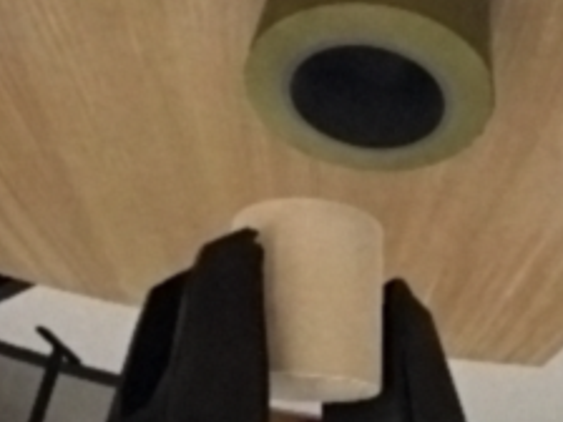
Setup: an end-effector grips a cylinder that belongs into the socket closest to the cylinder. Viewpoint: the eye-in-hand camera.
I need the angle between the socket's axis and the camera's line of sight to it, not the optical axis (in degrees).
50°
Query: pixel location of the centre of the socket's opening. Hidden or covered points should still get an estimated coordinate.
(366, 101)
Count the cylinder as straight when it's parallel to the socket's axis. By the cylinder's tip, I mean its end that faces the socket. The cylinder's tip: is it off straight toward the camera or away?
Toward, by 4°.
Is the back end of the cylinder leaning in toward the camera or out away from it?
away
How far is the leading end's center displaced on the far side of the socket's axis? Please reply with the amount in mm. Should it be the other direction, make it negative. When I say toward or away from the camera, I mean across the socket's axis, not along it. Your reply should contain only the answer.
7
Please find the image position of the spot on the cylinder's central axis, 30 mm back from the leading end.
(300, 385)
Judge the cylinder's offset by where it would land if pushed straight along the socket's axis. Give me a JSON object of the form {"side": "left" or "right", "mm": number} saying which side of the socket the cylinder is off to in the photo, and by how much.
{"side": "left", "mm": 7}
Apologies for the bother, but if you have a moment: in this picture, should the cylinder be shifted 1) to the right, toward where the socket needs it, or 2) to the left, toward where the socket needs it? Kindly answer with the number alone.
1
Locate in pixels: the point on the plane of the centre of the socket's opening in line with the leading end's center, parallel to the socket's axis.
(329, 117)
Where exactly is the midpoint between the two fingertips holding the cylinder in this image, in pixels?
(295, 275)
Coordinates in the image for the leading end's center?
(308, 229)
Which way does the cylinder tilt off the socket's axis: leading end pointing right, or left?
Left
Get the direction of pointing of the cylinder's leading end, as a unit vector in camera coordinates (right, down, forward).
[0.05, -0.83, 0.55]
